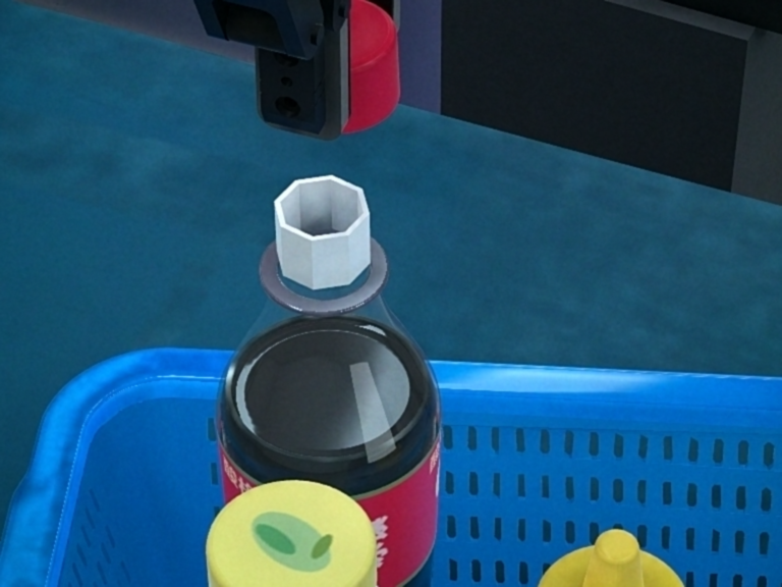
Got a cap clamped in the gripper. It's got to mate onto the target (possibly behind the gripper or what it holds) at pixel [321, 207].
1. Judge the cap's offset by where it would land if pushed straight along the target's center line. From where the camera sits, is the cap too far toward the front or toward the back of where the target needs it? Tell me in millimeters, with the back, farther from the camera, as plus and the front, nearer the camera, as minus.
+7 mm
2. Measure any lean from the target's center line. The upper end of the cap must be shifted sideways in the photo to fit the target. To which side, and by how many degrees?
Right, 1.9°
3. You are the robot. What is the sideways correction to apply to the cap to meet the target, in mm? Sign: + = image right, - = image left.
-5 mm
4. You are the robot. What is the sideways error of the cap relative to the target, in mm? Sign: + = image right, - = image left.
+5 mm
